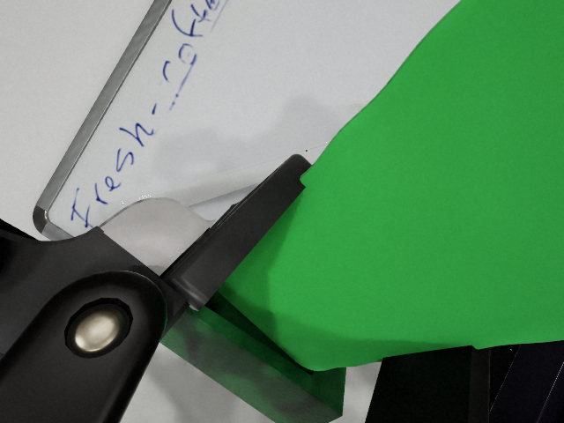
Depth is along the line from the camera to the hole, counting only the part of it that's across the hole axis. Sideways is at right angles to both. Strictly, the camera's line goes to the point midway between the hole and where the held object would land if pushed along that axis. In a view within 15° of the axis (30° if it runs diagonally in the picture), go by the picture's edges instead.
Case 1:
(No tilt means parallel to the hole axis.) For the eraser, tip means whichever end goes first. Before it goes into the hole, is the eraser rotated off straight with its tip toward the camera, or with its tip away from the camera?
It's rotated with its tip away from the camera.

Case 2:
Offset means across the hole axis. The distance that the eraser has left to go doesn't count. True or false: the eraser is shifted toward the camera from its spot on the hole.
True

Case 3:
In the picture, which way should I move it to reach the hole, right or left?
right

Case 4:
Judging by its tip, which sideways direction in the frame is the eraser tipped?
Left

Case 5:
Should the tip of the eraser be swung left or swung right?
It should be swung right.
